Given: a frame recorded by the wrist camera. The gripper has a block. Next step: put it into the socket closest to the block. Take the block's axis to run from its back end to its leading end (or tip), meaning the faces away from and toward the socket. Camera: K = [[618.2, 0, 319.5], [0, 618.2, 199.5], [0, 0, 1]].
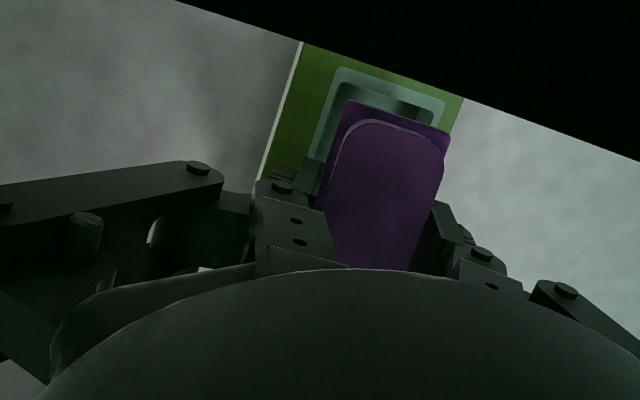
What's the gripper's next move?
Swing the block's back end 2° to the right and 9° further from the camera, pivoting on its leading end. Then push it straight in.

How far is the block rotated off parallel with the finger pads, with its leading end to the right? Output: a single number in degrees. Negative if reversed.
0
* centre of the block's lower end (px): [361, 209]
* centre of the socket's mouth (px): [355, 185]
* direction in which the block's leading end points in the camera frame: [0.04, -0.18, 0.98]
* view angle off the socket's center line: 18°
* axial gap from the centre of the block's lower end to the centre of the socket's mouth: 27 mm
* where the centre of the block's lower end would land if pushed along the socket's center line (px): [353, 184]
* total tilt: 9°
